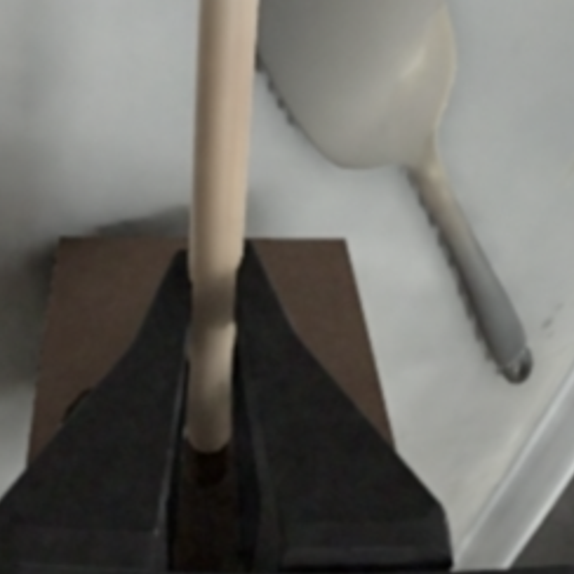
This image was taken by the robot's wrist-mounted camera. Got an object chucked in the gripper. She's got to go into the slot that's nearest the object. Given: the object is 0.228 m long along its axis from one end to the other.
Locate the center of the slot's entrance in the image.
x=209, y=435
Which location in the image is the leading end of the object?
x=209, y=430
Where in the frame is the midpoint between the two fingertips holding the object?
x=212, y=267
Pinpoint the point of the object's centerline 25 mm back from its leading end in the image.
x=212, y=323
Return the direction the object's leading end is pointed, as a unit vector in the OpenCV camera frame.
[-0.07, 0.88, 0.47]
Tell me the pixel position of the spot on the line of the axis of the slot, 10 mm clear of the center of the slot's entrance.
x=211, y=400
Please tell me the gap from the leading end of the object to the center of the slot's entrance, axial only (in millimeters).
1.3
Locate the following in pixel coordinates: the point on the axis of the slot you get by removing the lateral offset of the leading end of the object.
x=209, y=430
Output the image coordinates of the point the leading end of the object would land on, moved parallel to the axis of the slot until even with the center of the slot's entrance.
x=208, y=434
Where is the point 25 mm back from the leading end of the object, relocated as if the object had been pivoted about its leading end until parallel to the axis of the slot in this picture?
x=212, y=335
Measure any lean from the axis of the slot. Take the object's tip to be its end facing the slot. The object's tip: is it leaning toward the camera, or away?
toward
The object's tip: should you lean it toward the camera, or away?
away
